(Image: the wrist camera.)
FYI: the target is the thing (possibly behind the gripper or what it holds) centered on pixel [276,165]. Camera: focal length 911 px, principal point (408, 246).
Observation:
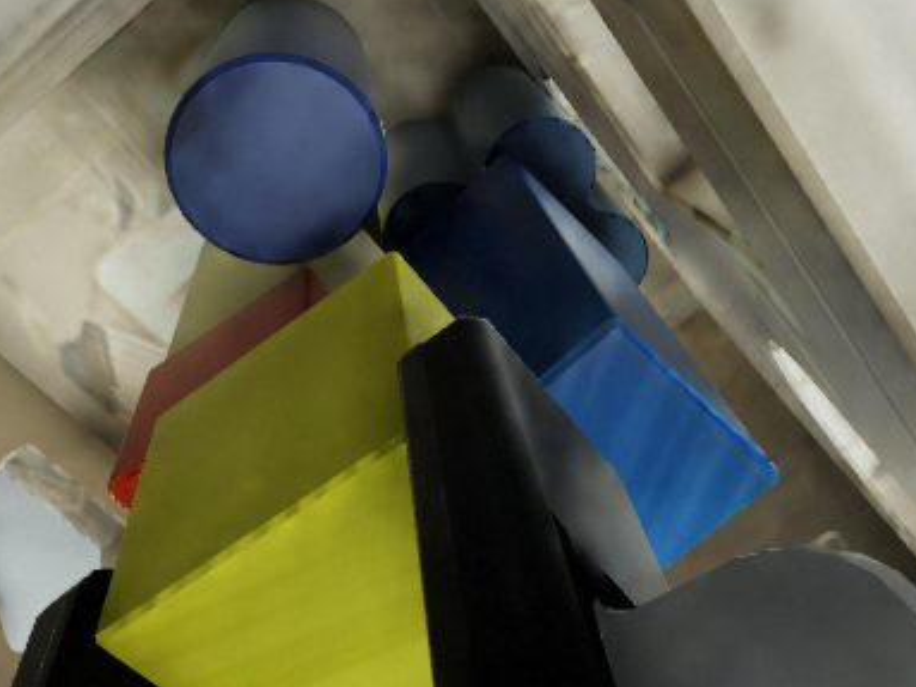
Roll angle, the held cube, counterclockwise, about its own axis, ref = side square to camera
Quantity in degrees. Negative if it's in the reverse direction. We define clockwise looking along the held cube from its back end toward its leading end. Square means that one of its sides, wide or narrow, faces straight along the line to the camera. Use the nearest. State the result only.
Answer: 36
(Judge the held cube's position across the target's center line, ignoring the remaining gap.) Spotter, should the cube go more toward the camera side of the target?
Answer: Yes
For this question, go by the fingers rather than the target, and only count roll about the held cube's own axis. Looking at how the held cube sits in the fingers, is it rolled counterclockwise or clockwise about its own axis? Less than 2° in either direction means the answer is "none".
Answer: none
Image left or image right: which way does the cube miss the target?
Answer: Image right
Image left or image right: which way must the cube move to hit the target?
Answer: Image left
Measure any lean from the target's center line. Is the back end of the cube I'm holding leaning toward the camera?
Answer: No.
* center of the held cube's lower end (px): (365, 431)
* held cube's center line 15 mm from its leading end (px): (371, 538)
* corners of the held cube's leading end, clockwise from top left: (154, 416), (394, 245), (564, 445), (342, 585)
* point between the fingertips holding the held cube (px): (328, 529)
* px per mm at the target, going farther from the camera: 7.4
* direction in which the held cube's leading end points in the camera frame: [-0.07, -0.42, 0.90]
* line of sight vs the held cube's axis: 36°
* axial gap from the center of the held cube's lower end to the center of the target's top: 36.9 mm
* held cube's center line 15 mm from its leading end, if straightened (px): (372, 531)
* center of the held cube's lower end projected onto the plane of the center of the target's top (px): (354, 278)
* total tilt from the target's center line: 3°
